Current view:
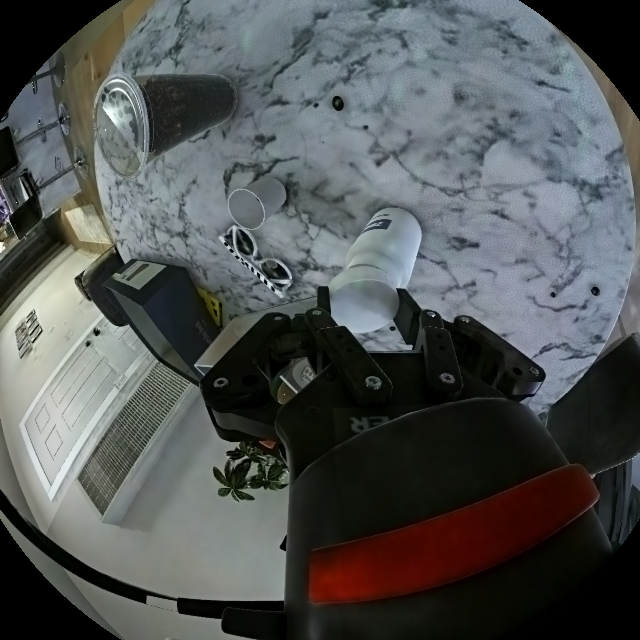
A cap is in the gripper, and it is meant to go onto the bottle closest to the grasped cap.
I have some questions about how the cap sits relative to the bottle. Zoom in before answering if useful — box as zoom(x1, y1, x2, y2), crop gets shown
zoom(310, 240, 430, 360)
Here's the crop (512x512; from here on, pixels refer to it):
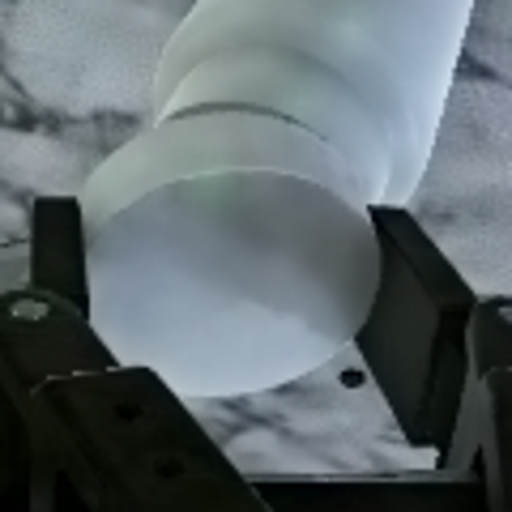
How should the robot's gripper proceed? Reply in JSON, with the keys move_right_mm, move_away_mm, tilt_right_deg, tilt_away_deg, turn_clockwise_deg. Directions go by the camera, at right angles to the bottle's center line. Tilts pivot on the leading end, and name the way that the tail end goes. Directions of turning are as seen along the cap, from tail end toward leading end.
{"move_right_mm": 2.3, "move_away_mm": 3.4, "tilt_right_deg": -24, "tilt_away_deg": 9, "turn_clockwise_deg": 0}
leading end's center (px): (218, 235)
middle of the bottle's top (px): (249, 204)
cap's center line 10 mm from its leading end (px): (226, 279)
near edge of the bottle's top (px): (292, 117)
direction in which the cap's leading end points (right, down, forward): [0.00, -0.72, 0.69]
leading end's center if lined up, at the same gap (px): (224, 256)
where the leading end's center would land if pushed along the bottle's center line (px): (243, 184)
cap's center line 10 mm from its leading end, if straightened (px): (197, 277)
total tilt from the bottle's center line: 25°
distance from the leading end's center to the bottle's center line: 4 mm
